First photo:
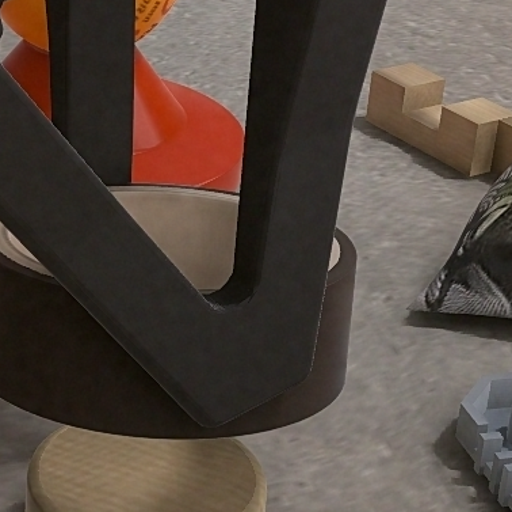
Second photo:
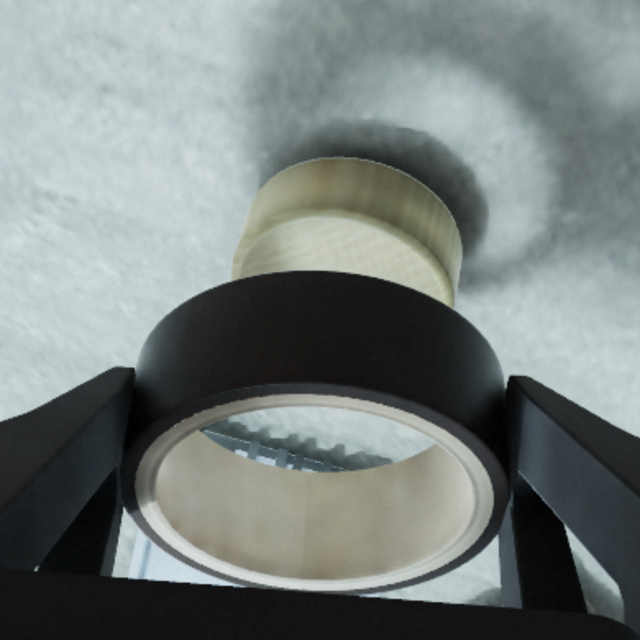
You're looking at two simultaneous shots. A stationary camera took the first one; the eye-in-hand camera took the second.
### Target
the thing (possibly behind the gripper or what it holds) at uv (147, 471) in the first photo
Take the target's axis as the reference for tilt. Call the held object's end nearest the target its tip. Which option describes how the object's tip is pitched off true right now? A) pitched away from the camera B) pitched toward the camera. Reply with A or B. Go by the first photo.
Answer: B
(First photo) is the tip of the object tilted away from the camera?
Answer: no
